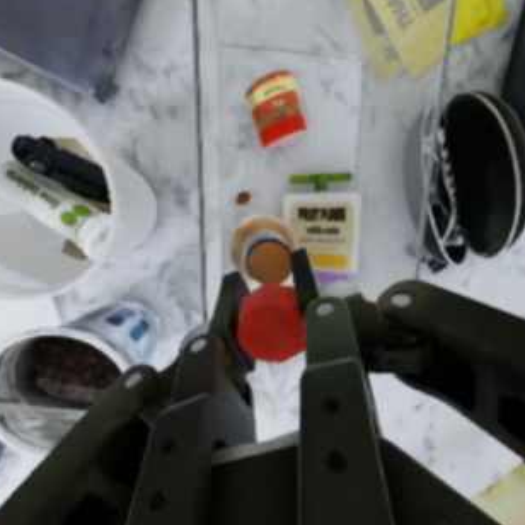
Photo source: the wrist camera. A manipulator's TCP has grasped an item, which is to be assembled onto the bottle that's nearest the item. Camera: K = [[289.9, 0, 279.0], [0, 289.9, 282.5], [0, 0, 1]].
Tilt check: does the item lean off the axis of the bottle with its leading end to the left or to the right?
Right

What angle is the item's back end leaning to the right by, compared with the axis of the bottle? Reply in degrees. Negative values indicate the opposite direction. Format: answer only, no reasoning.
-7

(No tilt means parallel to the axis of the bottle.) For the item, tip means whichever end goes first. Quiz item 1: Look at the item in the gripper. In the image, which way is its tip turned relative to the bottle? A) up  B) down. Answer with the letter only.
A

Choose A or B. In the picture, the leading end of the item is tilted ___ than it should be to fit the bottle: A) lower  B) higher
B

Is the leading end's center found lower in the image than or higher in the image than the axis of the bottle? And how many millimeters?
Lower, 11.6 mm
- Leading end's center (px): (274,312)
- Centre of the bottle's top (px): (271,265)
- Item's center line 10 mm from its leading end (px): (273,329)
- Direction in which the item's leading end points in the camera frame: [0.01, -0.44, 0.90]

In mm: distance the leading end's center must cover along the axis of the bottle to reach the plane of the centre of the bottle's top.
Hard to tell when looking along the axis: probably 30 to 45 mm. A side view would settle it.
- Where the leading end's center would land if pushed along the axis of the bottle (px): (266,289)
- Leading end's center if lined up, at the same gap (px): (281,281)
